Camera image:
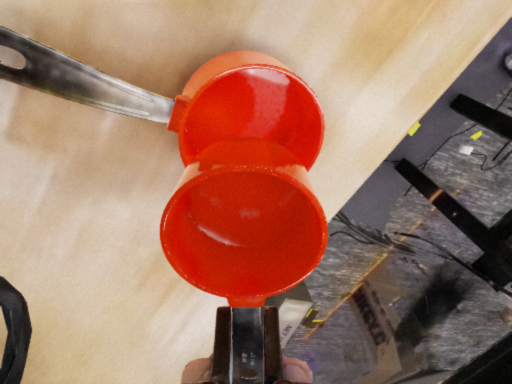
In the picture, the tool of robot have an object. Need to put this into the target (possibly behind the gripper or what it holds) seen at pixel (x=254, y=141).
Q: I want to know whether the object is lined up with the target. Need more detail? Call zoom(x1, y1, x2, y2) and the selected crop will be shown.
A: zoom(90, 50, 370, 330)
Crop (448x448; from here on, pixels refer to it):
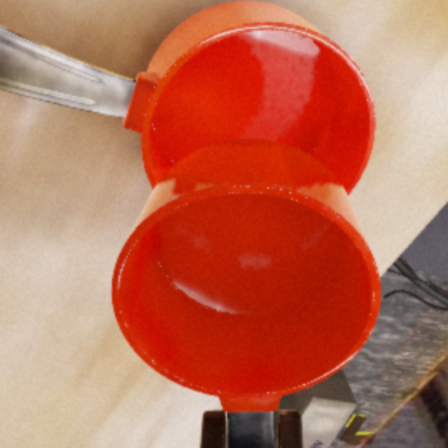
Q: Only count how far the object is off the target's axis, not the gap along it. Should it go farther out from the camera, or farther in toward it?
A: Farther in toward the camera, 12.5 mm.
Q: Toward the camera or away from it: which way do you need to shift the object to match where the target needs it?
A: Toward
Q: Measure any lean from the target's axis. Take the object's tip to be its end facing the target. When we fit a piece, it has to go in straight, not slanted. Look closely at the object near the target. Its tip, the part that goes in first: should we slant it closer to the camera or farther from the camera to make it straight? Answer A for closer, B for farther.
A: A
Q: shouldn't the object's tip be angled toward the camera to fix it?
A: yes
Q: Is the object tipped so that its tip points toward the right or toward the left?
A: Its tip points toward the right.
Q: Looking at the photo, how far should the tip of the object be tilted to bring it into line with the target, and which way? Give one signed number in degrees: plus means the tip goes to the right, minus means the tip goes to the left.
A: -9°
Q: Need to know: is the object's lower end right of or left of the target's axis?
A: left
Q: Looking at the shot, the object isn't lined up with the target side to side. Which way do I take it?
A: Right
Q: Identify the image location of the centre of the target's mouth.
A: (262, 146)
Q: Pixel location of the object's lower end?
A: (249, 235)
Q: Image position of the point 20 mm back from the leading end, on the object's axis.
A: (248, 275)
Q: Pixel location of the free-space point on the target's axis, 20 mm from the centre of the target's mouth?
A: (277, 177)
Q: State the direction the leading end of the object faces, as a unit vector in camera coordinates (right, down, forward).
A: [-0.01, -0.49, 0.87]
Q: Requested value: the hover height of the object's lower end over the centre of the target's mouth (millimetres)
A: 23.5
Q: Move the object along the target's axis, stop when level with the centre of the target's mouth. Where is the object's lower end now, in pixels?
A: (236, 194)
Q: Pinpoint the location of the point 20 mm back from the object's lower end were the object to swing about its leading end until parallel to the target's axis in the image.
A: (264, 280)
